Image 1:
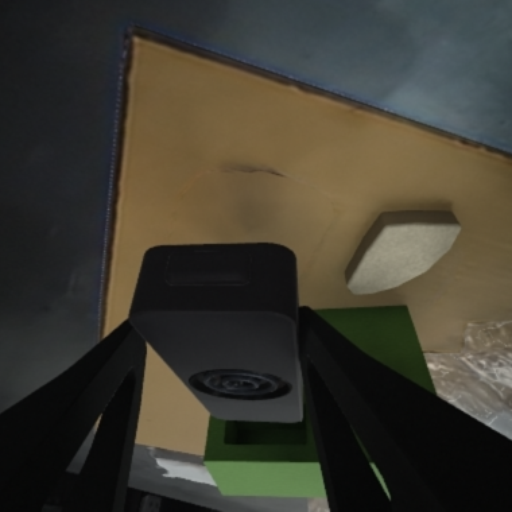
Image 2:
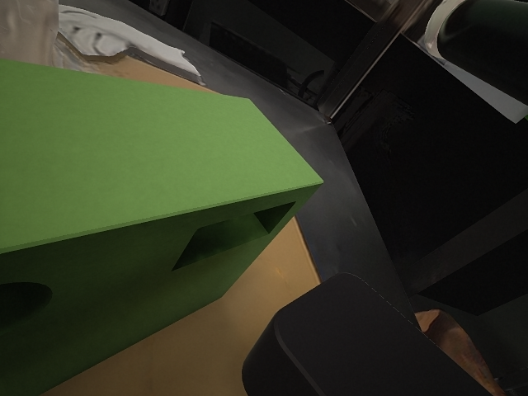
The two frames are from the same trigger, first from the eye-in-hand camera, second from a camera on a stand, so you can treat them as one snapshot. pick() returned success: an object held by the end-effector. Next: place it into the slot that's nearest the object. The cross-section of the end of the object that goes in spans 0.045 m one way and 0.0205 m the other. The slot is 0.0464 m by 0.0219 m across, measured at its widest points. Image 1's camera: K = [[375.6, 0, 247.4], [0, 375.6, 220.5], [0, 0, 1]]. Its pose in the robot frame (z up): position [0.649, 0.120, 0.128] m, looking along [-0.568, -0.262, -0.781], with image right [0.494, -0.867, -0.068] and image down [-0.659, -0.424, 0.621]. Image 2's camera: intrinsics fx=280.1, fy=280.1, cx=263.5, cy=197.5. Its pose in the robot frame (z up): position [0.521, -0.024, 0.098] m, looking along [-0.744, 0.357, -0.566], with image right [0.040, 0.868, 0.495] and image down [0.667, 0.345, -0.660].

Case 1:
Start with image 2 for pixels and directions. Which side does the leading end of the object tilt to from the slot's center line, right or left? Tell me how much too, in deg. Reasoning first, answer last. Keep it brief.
Leading end at x=296, y=308
20 mm back along its center line: x=350, y=366
If it were straight, that would be at x=341, y=372
The difference has a component of 10.4 px right
At about 3.77 px/mm, that's 10.4 / 3.77 = 2.8 mm
Its back end leans asin(2.8 / 20) = 8° that way, so its leading end points left
So: 8° left

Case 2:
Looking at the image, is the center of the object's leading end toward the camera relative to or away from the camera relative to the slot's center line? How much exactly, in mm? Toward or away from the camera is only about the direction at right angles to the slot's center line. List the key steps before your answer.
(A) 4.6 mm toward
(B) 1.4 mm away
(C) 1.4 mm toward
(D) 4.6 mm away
Image 2: leading end at x=296, y=308, slot at x=241, y=232
Image 1: leading end at x=259, y=400, slot at x=265, y=423
Let g be the gap along the axis, d the offset away from image 2's camera, and s the offset to the right in image 2
s ≈ 0.5 mm
In image 2 it looks 28.0 mm out along the axis: 0.95 g + 0.31 d = 28.0
In image 1 it looks 10.9 mm out along the axis: 0.41 g + 0.81 d - 0.41 s = 10.9
Solving: g = 29.9 mm, d = -1.4 mm
So: C

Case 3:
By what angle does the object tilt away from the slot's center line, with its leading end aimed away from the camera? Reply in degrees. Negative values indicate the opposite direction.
11

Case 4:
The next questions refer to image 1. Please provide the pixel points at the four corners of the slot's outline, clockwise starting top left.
x=227, y=404, x=305, y=403, x=307, y=444, x=222, y=444

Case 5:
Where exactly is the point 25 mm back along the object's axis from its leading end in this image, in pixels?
x=253, y=387

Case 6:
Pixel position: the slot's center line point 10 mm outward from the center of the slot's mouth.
x=262, y=415

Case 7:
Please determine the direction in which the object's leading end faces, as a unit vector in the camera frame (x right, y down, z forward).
[0.13, 0.61, 0.78]

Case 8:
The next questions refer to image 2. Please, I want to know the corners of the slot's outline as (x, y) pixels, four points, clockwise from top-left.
x=196, y=228, x=297, y=200, x=269, y=234, x=171, y=271

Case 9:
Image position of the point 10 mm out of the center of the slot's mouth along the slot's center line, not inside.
x=258, y=255

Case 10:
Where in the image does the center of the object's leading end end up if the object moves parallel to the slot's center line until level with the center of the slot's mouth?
x=241, y=229

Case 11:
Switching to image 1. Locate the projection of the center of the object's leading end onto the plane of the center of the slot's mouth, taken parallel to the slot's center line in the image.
x=266, y=426

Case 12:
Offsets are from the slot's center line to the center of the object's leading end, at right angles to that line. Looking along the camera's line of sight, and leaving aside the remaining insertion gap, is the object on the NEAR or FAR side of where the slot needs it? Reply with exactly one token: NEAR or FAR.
NEAR

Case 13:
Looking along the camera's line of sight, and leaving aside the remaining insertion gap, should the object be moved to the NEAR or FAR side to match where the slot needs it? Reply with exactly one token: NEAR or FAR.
FAR

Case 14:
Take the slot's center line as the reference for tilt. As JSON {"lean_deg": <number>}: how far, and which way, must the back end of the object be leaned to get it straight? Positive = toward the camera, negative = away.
{"lean_deg": -14}

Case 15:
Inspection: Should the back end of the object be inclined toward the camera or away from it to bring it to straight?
The back end should be inclined 14° away from the camera.
